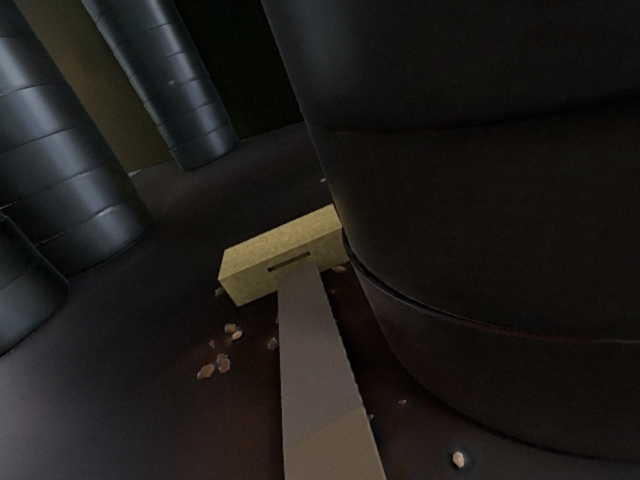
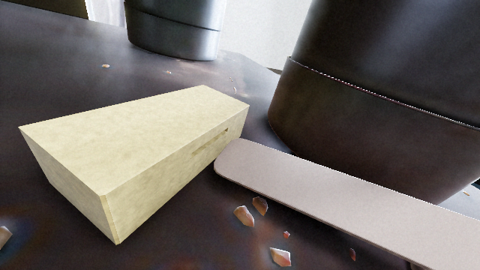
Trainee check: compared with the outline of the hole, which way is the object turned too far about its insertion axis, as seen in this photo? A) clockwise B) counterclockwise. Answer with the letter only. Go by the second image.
B
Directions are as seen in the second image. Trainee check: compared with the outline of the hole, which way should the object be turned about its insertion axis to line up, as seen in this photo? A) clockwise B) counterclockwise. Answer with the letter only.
A
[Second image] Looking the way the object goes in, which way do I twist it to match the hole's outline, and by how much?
Clockwise, 8°
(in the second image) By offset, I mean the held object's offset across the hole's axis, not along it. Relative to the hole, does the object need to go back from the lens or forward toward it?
Forward toward the lens, 4.9 mm.
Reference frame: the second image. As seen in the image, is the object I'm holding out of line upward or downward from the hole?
downward
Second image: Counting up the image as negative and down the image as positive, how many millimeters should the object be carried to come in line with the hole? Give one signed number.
-1.7 mm
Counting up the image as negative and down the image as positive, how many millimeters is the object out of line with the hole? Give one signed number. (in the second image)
+1.7 mm
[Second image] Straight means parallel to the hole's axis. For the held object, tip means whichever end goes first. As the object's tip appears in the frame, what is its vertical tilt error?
Tip tilted down
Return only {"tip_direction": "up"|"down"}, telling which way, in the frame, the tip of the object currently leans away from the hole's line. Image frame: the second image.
{"tip_direction": "down"}
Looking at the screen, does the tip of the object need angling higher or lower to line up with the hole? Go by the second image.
Higher
